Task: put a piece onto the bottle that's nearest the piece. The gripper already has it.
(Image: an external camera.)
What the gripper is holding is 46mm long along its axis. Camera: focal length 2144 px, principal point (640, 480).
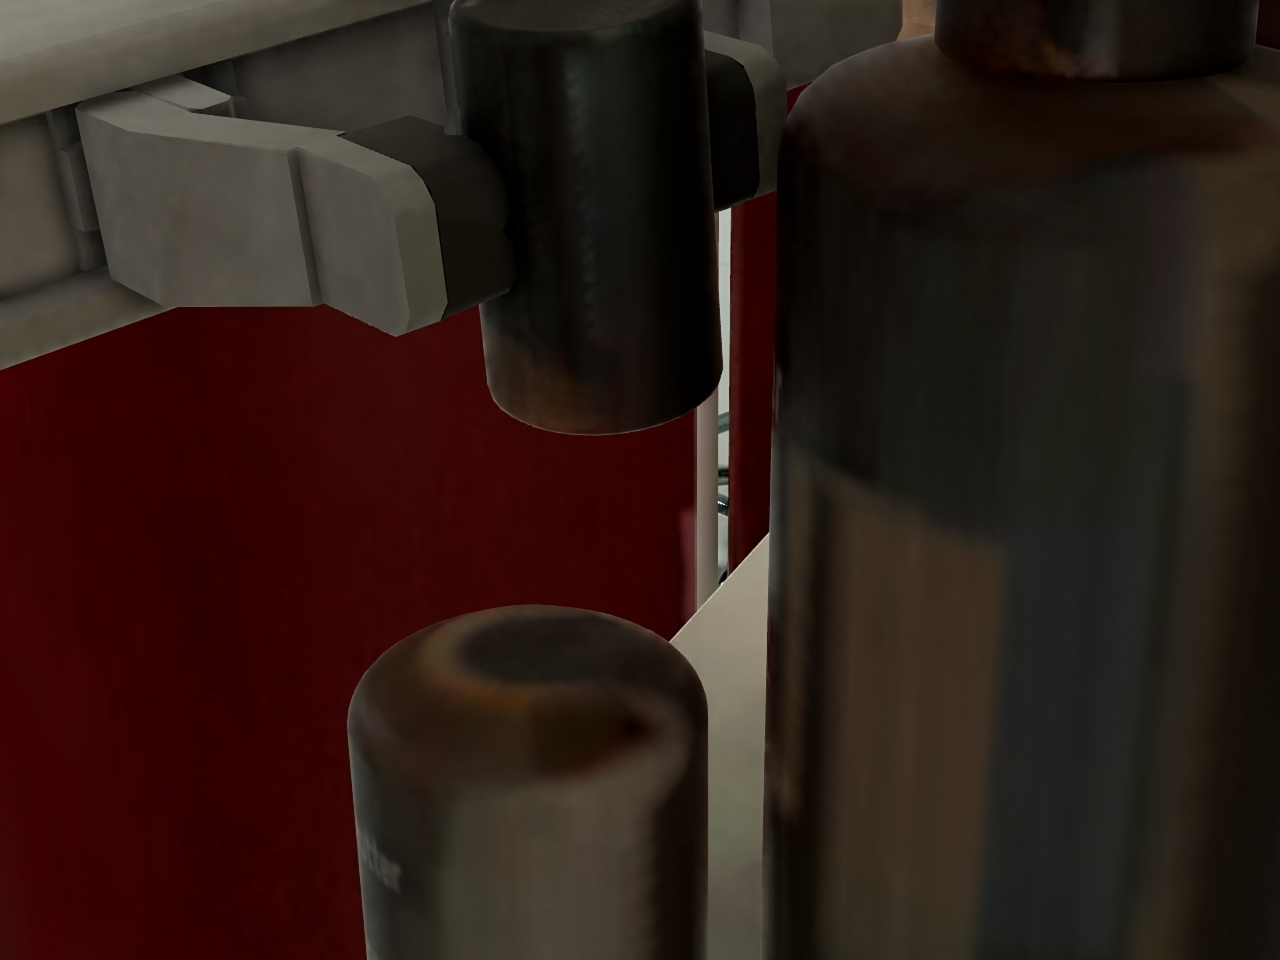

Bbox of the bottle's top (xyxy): [411, 597, 641, 704]

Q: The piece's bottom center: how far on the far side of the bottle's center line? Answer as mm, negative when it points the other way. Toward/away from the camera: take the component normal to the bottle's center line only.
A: 8.0

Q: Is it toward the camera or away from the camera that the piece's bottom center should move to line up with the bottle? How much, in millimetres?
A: 8.0 mm toward
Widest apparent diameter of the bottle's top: 229 px
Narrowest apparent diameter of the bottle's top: 107 px

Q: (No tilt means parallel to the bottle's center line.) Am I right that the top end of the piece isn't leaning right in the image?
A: Yes

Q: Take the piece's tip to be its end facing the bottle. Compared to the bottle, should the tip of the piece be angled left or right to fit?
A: Left.
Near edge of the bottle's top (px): (526, 704)
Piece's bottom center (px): (606, 382)
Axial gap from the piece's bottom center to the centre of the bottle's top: 30.1 mm
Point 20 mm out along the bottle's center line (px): (522, 492)
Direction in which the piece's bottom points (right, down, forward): [0.06, 0.86, 0.51]
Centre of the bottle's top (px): (527, 648)
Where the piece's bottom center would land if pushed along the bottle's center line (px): (609, 615)
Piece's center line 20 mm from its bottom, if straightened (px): (603, 215)

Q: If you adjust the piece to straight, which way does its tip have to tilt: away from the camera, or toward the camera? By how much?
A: Toward the camera, 7.3 degrees

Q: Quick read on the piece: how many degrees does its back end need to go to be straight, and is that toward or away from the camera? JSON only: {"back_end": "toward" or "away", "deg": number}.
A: {"back_end": "away", "deg": 7.3}
